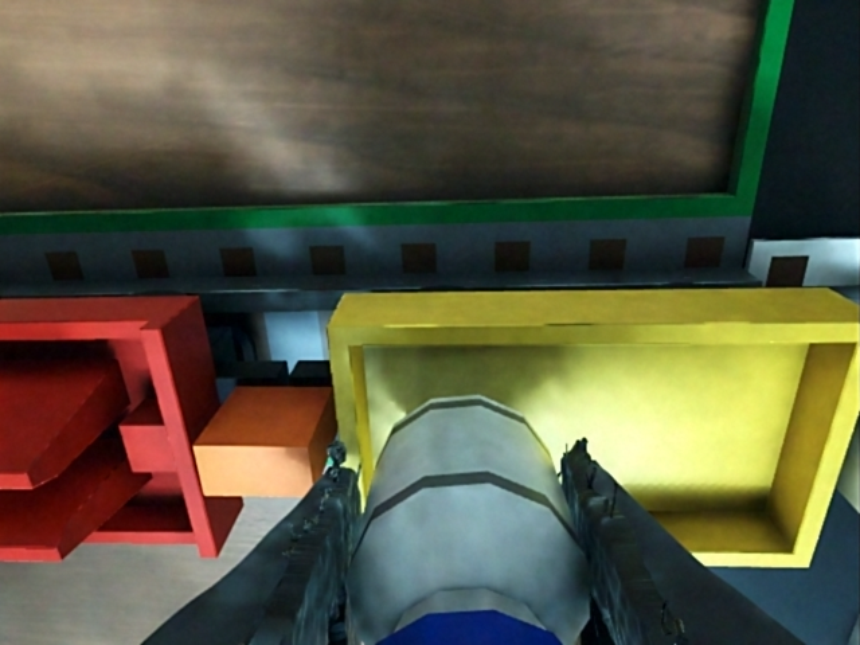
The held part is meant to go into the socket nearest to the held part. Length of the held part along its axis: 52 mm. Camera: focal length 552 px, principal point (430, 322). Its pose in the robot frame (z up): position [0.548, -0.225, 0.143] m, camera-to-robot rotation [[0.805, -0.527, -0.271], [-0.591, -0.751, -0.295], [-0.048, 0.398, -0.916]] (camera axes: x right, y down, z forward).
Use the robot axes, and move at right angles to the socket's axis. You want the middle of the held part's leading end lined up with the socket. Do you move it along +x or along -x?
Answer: +x

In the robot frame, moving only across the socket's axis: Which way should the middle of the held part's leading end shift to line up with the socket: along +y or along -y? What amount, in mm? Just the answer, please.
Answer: 12.9 mm -y

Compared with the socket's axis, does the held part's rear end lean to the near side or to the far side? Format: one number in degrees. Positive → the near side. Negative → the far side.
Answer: 7

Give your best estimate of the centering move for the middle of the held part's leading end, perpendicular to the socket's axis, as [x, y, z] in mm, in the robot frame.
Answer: [19.9, -12.9, 0.0]

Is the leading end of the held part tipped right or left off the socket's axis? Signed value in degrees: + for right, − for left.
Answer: -2

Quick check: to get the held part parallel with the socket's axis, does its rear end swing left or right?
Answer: left

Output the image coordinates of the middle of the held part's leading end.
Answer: (463, 474)

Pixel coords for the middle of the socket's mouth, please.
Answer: (586, 456)

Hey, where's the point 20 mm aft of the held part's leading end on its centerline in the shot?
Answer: (466, 544)

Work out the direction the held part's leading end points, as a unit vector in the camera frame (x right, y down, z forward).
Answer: [0.04, -0.27, 0.96]

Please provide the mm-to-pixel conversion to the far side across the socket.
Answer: 4.2

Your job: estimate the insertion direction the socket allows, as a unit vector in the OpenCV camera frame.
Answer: [0.05, -0.40, 0.92]

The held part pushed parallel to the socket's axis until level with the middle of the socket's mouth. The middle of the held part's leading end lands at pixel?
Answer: (463, 458)
